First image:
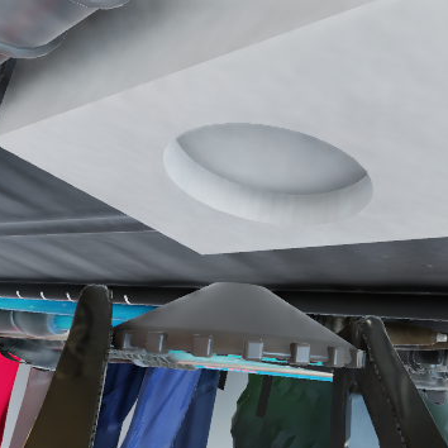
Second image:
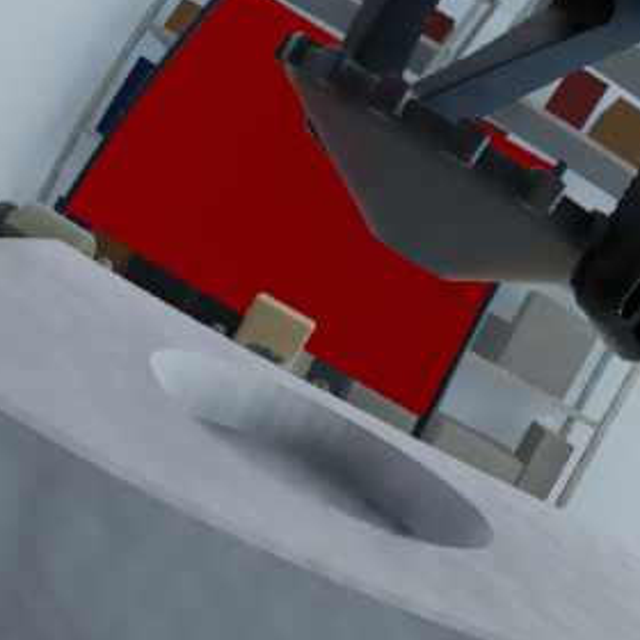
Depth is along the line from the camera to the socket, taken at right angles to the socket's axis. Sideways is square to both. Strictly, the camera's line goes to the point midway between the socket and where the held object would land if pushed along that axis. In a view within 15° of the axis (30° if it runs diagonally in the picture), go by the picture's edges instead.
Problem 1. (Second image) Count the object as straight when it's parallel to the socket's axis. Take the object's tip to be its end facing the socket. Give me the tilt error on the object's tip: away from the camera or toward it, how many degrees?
Away from the camera, 9°
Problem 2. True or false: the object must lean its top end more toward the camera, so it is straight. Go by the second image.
False
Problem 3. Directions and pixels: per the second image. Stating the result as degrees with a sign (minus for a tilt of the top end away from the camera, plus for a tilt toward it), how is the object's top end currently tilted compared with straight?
+9°
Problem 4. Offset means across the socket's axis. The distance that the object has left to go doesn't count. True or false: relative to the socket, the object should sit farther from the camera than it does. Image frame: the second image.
False
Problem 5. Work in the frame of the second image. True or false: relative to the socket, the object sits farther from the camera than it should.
True
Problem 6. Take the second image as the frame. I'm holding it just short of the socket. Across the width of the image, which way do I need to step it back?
To the right.
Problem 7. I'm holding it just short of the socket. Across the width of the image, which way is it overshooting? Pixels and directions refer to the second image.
To the left.
